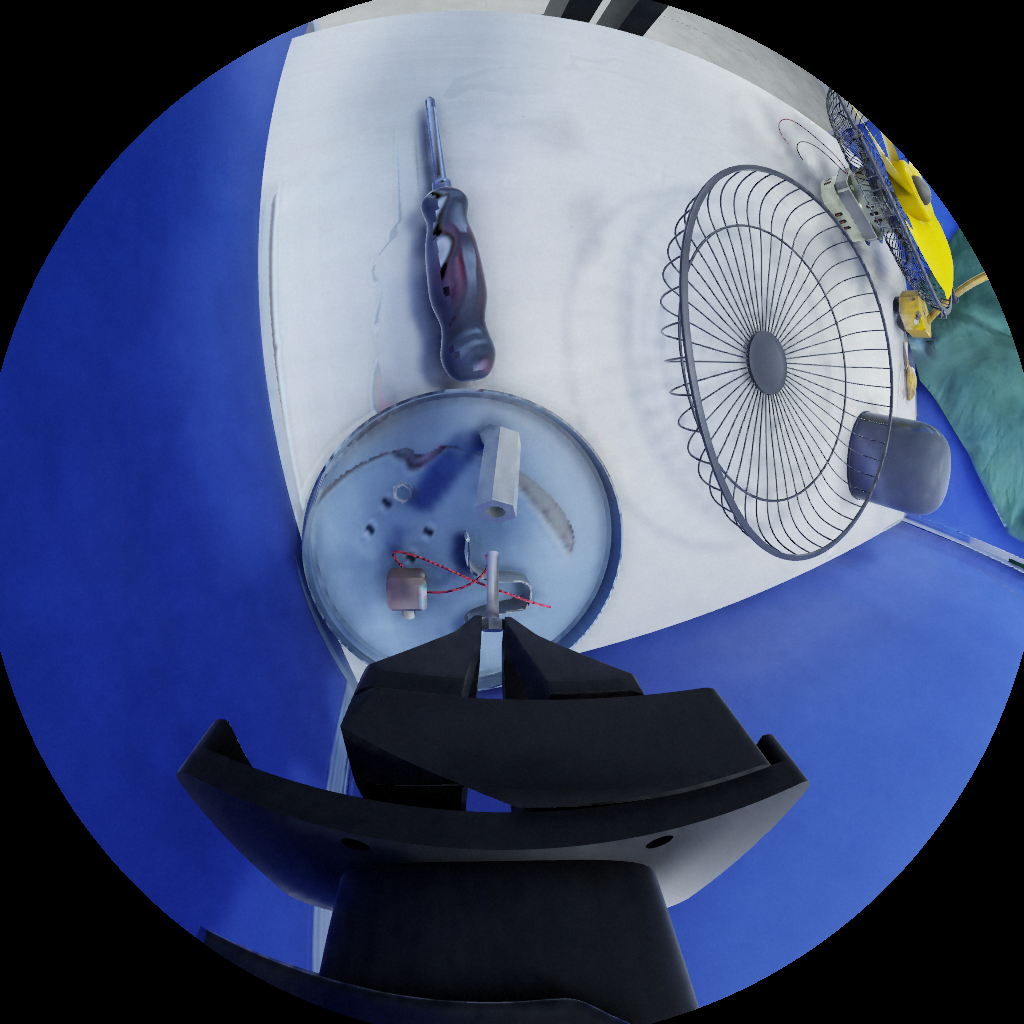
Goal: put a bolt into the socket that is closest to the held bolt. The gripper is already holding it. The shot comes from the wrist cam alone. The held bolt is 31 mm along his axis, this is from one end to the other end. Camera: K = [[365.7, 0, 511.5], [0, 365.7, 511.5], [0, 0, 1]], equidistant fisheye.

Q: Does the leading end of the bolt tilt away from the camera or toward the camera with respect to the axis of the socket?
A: toward
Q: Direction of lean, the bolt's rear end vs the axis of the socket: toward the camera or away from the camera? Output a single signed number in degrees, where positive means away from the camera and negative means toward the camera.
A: +6.8
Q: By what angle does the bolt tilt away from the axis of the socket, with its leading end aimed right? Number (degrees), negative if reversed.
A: -5.1
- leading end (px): x=492, y=552
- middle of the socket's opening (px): x=495, y=511
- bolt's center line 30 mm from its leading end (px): x=492, y=627
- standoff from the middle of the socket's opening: 1.93 cm
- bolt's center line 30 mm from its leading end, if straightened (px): x=485, y=625
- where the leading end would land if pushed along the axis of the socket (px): x=496, y=512
